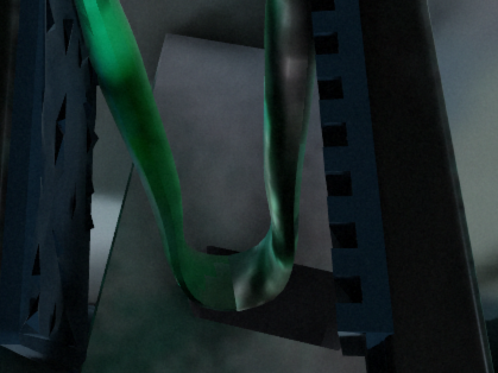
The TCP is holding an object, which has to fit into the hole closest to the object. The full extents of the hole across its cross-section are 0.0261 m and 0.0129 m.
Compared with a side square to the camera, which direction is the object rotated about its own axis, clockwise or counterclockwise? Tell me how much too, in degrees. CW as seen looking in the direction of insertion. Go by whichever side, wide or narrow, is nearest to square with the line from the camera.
counterclockwise, 2 degrees

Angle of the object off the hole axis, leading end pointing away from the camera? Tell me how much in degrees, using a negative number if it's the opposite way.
3

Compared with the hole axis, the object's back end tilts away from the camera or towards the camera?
towards

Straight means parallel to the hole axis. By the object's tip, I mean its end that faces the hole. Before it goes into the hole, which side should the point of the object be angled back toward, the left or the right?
It should be angled back toward the left.

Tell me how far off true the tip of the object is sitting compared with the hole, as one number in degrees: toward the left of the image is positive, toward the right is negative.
-8°

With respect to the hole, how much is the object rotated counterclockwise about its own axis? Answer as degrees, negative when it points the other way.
17

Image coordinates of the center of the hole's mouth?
(270, 295)

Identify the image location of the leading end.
(234, 286)

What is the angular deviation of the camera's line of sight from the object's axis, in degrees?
27 degrees

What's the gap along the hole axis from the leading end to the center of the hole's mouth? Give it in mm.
1.9 mm

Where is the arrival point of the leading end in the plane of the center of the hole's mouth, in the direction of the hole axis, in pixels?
(233, 292)

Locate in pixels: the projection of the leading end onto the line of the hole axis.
(271, 289)
